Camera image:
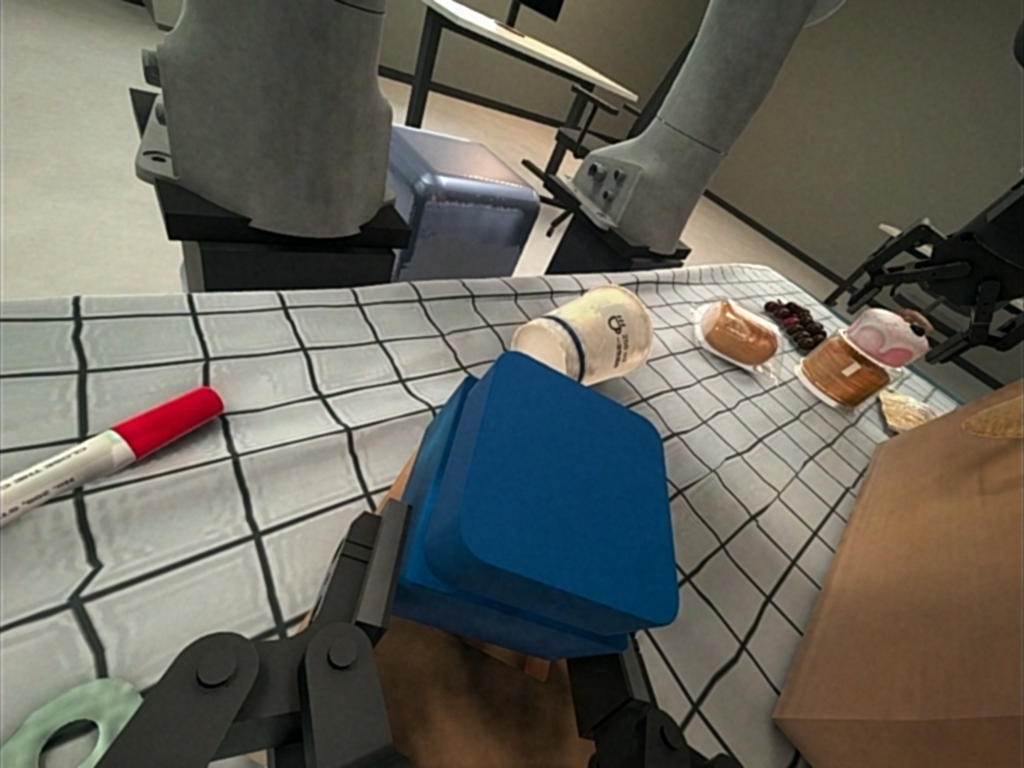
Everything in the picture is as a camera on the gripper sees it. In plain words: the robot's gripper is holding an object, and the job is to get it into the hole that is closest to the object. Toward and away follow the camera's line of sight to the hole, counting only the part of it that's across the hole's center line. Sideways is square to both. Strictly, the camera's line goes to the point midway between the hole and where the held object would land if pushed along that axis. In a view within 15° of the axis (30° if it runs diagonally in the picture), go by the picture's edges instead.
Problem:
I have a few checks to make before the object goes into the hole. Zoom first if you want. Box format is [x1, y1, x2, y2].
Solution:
[180, 328, 620, 768]
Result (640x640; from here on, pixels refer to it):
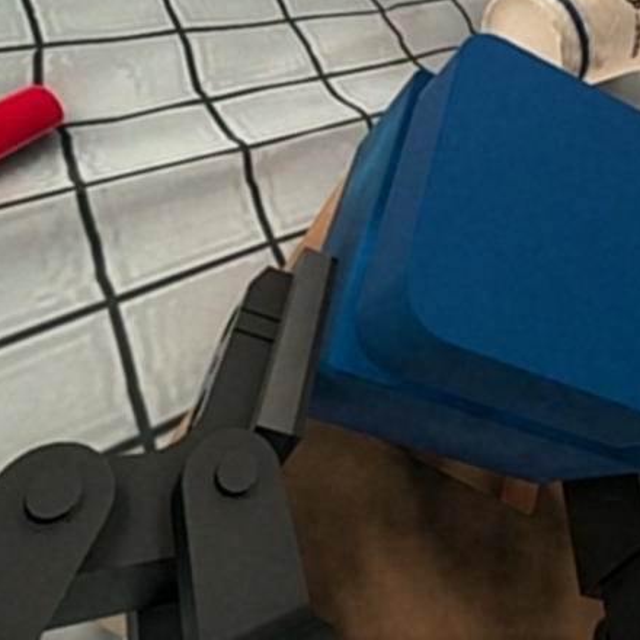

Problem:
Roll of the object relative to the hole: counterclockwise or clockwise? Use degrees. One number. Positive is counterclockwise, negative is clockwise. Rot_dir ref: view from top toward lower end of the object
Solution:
+12

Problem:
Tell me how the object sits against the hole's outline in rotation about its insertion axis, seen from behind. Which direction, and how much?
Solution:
Counterclockwise, 12 degrees

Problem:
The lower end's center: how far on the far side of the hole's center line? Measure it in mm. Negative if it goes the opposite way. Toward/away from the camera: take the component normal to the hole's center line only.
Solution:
-5.8

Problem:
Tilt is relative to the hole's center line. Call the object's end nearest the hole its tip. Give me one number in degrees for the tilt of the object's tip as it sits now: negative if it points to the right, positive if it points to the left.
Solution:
+12°

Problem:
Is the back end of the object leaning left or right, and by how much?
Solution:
Right, 12°

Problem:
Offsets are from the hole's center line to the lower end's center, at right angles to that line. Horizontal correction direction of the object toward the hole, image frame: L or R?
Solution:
R

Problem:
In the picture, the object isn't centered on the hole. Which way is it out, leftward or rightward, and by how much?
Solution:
Leftward, 5.0 mm

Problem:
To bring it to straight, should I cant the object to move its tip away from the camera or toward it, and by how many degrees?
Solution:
Tip toward the camera, 3°

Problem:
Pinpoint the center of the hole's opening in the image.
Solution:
x=449, y=323

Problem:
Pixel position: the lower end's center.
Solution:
x=442, y=299

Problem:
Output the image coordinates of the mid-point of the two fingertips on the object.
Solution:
x=455, y=340

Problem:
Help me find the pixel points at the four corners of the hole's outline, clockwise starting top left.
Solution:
x=388, y=180, x=577, y=277, x=532, y=516, x=271, y=385

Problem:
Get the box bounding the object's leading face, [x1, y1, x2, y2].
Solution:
[264, 140, 559, 485]

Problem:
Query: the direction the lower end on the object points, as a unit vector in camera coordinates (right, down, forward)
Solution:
[-0.49, 0.52, 0.70]

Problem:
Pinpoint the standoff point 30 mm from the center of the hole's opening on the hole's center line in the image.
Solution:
x=492, y=267

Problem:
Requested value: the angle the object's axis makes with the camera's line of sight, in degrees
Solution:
31 degrees

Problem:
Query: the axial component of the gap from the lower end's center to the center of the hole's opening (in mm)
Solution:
15.7 mm

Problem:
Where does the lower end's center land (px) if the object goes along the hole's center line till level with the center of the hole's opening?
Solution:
x=422, y=326
